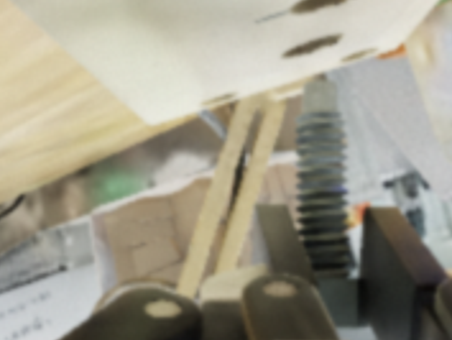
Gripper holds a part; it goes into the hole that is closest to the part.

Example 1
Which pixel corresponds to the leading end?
(320, 83)

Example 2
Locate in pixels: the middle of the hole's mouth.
(312, 46)

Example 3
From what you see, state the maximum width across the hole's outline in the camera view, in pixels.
66

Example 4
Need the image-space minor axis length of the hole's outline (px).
11

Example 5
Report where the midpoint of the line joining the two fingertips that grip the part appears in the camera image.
(322, 249)

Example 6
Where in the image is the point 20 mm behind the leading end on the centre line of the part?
(321, 175)

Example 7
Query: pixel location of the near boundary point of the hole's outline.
(310, 41)

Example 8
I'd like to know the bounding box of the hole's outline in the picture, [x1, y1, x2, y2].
[281, 34, 344, 58]

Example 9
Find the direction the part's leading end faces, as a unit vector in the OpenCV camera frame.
[0.01, -0.99, 0.17]

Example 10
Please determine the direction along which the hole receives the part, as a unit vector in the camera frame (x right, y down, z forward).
[-0.29, -0.95, 0.11]

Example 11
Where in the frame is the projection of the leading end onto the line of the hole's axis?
(324, 82)

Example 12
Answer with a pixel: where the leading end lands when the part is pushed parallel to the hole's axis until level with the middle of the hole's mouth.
(308, 47)

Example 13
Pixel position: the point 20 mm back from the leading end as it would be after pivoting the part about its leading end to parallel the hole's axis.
(349, 172)

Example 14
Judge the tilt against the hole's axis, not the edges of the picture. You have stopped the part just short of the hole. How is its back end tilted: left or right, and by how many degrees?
Left, 16°

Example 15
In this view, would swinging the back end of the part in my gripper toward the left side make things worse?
Yes

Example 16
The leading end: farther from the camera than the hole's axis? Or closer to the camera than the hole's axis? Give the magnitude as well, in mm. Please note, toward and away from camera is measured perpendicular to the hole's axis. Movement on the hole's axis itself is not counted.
Hard to tell from this view: somewhere between 8.0 mm closer and 5.0 mm farther. I'd look again from closer, or from another side.

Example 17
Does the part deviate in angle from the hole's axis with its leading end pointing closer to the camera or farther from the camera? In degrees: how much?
7° farther

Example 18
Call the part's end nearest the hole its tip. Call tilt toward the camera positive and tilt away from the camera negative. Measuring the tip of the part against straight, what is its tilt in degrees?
-7°
